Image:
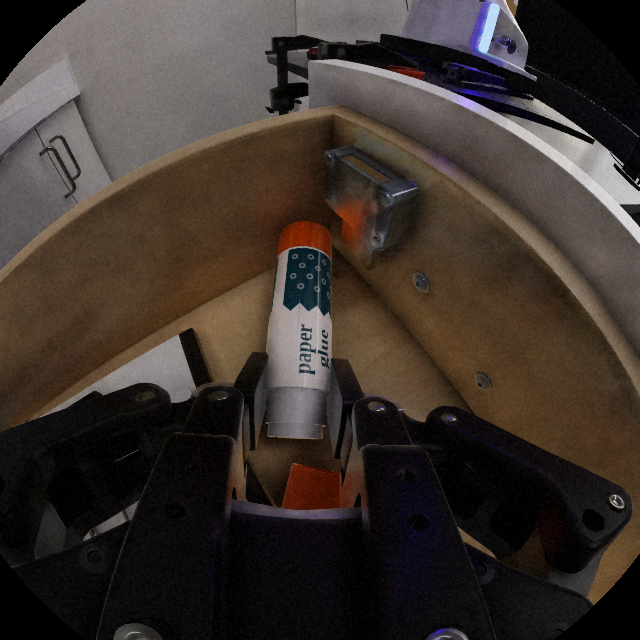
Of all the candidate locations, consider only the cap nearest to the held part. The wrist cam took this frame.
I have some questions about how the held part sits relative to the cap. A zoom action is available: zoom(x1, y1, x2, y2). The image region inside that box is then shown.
zoom(110, 170, 450, 510)
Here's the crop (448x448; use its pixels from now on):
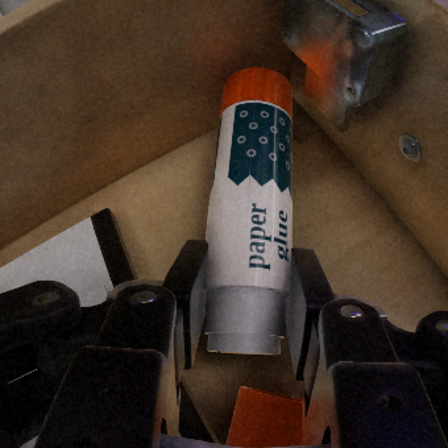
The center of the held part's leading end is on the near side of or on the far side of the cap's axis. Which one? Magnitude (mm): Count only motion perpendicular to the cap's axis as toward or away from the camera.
Hard to tell from this view: somewhere between 8.0 mm to the near side and 11.0 mm to the far side. I'd look again from closer, or from another side.
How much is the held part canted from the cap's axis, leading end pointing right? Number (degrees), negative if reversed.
13
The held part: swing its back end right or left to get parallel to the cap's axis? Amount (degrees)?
13° right
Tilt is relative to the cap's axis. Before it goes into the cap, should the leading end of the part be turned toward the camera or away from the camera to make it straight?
toward
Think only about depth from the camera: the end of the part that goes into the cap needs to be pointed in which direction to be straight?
Toward the camera
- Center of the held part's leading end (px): (243, 353)
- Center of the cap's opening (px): (287, 397)
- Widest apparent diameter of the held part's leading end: 73 px
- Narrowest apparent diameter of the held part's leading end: 2 px
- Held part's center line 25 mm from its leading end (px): (247, 269)
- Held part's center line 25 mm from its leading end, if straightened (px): (265, 273)
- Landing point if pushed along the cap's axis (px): (235, 385)
